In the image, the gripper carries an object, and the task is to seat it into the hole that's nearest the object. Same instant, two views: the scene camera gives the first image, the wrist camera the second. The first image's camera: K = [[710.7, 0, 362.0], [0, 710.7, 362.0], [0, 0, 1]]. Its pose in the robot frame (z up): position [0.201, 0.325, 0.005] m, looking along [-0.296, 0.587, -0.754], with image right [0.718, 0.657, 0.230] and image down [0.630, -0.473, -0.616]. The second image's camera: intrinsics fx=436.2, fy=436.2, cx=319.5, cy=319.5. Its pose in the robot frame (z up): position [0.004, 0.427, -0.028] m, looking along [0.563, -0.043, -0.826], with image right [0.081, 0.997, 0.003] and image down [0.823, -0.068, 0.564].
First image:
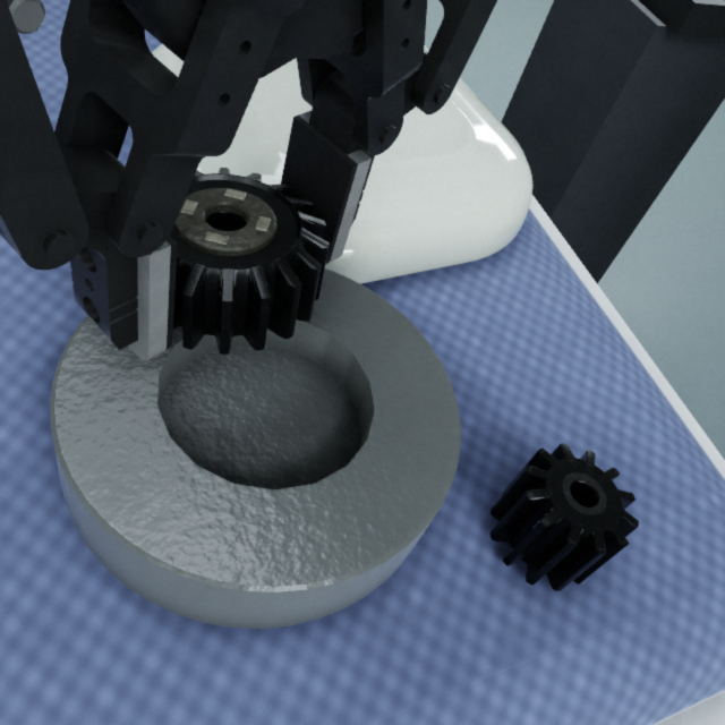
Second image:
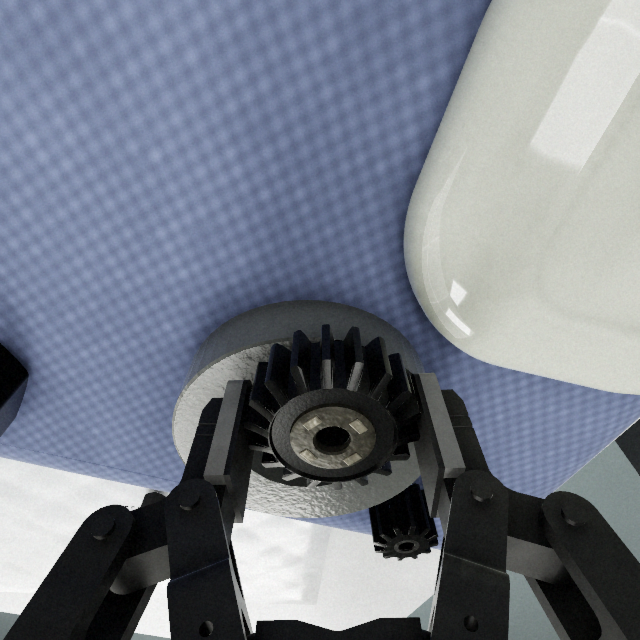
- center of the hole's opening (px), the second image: (306, 444)
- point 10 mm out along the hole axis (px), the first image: (274, 368)
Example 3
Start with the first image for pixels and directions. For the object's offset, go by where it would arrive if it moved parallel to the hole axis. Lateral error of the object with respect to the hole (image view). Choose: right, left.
Left
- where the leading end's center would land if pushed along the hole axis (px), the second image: (331, 380)
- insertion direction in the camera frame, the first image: [-0.23, 0.62, 0.75]
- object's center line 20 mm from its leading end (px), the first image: (225, 224)
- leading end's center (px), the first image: (223, 283)
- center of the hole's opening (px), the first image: (269, 392)
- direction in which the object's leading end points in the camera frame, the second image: [0.01, -0.51, 0.86]
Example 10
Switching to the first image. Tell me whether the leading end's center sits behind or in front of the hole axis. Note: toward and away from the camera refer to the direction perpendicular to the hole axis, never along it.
behind
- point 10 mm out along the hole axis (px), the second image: (305, 466)
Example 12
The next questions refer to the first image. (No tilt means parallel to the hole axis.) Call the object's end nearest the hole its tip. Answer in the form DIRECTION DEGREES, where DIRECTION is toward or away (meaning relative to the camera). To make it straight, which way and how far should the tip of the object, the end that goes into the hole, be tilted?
away 2
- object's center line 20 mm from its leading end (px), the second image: (332, 434)
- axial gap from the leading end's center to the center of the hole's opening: 5.0 mm
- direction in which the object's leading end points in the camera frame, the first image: [-0.18, 0.65, 0.73]
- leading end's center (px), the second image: (331, 390)
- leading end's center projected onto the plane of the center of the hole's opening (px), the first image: (221, 296)
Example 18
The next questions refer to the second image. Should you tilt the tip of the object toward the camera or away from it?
toward
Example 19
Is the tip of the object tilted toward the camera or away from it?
away
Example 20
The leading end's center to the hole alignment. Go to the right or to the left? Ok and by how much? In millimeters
left, 9.0 mm
